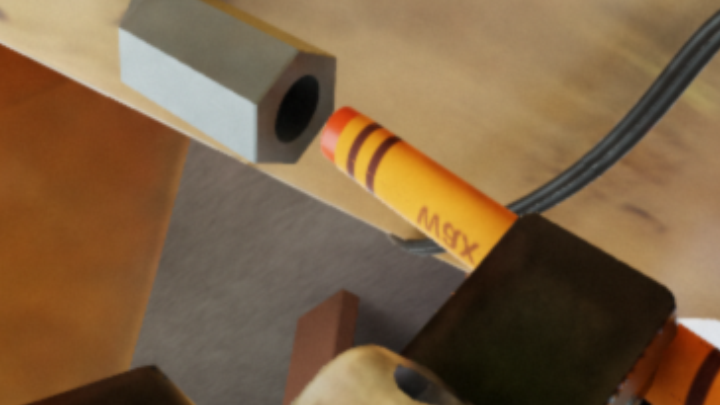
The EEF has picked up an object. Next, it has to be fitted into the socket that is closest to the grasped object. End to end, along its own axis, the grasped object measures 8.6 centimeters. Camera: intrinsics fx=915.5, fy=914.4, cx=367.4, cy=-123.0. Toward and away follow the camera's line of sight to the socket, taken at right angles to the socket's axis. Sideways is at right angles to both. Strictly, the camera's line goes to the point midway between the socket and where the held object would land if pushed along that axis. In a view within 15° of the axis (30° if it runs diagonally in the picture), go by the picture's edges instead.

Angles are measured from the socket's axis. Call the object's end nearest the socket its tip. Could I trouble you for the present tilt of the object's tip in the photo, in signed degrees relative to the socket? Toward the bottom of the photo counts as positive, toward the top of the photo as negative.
-5°
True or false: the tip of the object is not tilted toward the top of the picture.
False
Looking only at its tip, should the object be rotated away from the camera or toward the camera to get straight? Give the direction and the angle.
Toward the camera, 12°
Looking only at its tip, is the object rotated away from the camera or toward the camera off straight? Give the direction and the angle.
Away from the camera, 12°
